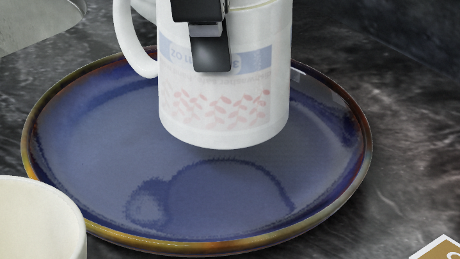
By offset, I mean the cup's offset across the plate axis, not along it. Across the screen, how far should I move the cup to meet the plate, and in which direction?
16.4 mm to the left
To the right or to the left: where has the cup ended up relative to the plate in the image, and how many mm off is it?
To the right, 16.4 mm
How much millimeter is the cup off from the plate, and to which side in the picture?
16.4 mm to the right
